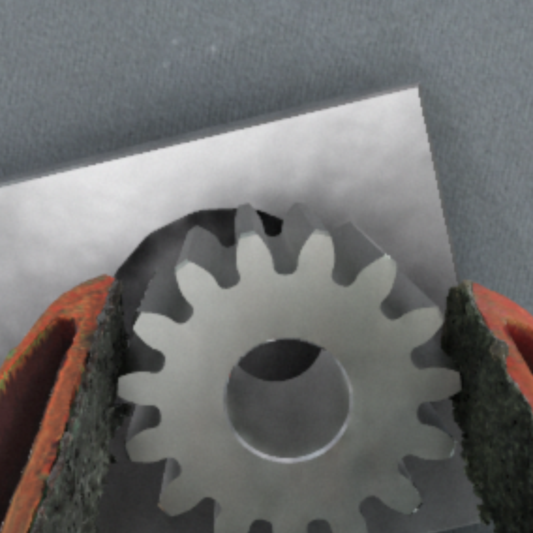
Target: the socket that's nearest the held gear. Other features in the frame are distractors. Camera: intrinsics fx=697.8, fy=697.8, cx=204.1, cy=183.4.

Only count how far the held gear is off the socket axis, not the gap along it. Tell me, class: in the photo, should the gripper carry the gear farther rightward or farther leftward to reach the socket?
It should carry it farther leftward.
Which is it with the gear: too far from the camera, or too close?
Too close to the camera, 3 mm.
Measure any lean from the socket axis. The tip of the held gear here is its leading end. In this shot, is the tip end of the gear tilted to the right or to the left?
It's tilted to the right.
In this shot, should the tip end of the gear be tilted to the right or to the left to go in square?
It should be tilted to the left.
